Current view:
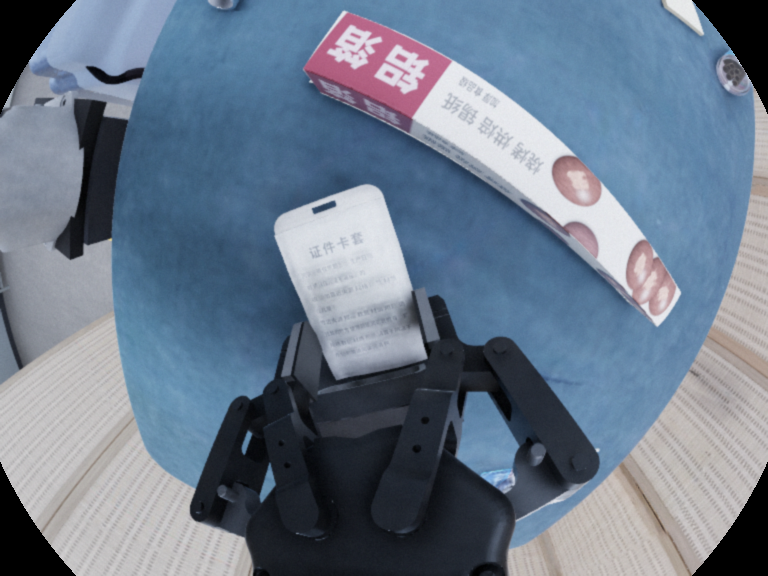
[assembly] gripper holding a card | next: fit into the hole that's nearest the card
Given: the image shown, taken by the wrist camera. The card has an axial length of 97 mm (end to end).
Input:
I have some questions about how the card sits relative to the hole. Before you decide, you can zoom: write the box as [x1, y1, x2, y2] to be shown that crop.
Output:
[240, 150, 540, 450]
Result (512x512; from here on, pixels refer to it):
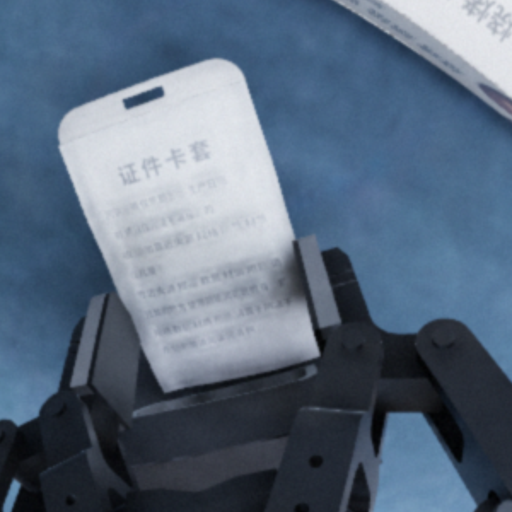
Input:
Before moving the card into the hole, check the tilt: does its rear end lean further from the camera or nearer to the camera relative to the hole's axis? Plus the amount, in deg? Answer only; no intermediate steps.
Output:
Further, 1°
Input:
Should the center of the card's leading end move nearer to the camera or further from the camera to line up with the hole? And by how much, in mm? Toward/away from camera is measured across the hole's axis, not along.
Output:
0 mm
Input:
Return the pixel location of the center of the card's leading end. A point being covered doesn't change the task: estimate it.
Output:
(244, 375)
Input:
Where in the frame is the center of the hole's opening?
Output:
(218, 394)
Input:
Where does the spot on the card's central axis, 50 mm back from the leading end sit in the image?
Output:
(191, 237)
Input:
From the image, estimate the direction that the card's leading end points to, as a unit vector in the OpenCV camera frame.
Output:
[0.31, 0.91, 0.28]
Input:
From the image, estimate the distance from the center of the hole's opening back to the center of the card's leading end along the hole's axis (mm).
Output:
3 mm
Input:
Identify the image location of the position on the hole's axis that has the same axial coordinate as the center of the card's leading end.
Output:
(215, 388)
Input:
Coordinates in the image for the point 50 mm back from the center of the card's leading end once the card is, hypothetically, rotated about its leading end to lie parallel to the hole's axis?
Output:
(189, 238)
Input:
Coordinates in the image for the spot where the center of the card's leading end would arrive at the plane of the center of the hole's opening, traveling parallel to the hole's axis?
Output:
(246, 382)
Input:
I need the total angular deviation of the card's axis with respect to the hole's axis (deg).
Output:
1°
